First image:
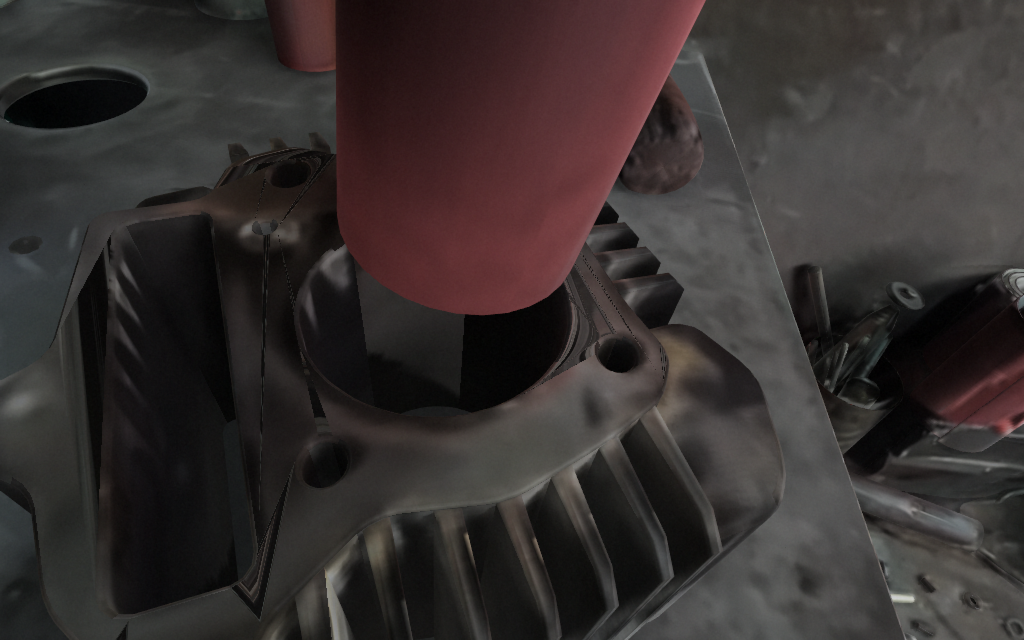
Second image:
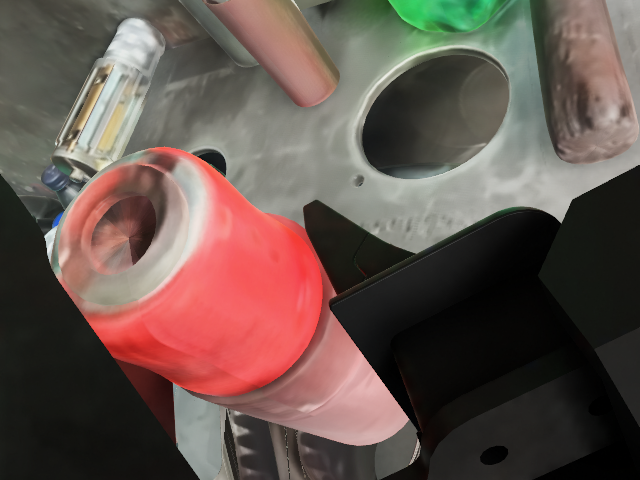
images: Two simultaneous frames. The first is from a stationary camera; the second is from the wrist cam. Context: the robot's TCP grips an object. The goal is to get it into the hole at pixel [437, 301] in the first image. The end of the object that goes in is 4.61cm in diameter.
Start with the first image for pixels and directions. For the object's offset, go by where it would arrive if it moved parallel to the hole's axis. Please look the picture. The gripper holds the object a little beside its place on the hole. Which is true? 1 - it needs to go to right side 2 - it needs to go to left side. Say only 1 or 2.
2
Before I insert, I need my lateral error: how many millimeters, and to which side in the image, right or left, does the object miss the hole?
4 mm, right
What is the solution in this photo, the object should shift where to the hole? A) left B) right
A
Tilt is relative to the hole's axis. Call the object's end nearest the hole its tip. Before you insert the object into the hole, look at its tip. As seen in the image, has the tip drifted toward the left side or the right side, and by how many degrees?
The left side, 8 degrees
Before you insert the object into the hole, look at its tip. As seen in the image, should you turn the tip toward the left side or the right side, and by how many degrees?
The right side, 8 degrees
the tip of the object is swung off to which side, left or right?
left
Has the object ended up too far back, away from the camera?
Yes
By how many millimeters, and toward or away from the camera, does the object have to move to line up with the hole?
16 mm toward the camera.
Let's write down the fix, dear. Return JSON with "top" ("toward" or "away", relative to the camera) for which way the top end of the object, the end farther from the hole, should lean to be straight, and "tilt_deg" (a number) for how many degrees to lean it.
{"top": "away", "tilt_deg": 4}
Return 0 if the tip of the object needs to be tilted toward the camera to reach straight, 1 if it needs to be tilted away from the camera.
0
